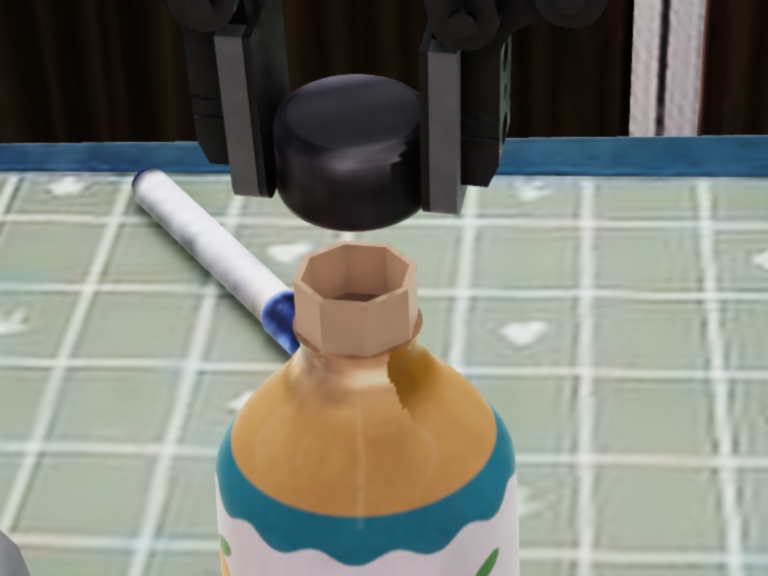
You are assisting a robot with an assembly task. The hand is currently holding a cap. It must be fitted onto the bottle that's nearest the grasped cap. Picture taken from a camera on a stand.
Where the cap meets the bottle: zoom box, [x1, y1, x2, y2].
[130, 0, 540, 410]
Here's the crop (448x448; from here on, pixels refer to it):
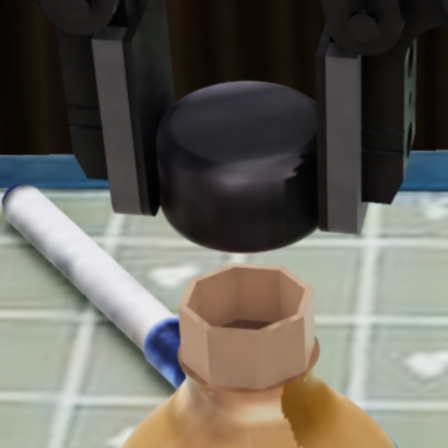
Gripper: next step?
Swing the cap's top 4° away from the camera, pivoting on its bottom. Move the cap 1 mm left and 5 mm away from the camera. Then slide it straight on.
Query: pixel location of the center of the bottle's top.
[245, 297]
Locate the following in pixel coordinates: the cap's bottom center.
[247, 208]
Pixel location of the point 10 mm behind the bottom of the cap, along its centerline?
[245, 160]
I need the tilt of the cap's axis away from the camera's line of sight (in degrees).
56
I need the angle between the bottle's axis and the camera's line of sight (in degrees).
57
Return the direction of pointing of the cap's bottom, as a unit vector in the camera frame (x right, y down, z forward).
[0.02, 0.80, 0.60]
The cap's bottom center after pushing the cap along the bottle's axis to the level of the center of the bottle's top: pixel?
[252, 310]
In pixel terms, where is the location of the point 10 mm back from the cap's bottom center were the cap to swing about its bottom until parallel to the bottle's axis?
[244, 158]
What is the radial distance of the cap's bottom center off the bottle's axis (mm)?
5
